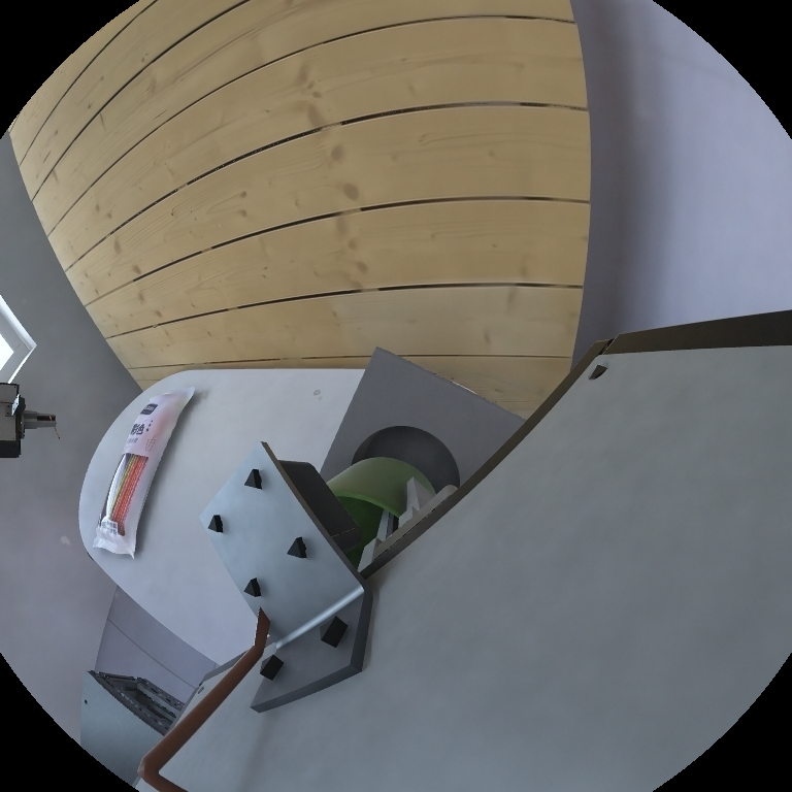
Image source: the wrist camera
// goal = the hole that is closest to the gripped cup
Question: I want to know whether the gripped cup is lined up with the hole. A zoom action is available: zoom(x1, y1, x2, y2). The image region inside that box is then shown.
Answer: zoom(220, 390, 460, 630)
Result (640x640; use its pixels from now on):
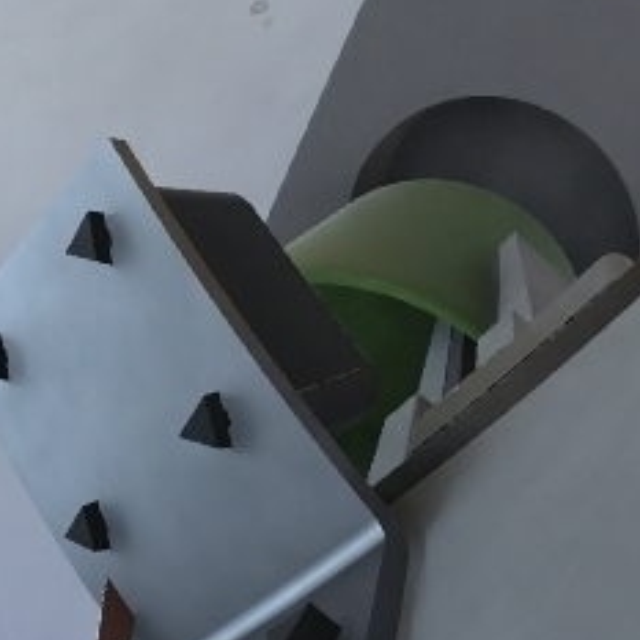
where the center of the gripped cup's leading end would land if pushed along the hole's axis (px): [444, 311]
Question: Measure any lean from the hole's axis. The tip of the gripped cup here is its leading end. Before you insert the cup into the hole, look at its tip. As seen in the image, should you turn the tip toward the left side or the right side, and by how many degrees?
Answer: The right side, 6 degrees
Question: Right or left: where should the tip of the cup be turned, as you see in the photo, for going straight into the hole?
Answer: right
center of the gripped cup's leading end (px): [436, 322]
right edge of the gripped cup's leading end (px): [585, 329]
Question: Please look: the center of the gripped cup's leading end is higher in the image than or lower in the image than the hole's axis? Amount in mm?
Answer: 20 mm lower
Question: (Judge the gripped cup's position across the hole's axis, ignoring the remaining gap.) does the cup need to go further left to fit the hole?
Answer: no
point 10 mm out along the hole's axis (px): [478, 256]
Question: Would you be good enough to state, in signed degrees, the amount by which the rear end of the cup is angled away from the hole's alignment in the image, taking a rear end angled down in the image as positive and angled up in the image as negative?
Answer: -2°
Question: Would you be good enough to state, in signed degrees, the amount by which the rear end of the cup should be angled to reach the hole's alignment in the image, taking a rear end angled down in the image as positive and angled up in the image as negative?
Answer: +2°
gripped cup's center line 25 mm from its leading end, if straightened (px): [406, 359]
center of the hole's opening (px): [487, 245]
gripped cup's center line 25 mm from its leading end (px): [416, 356]
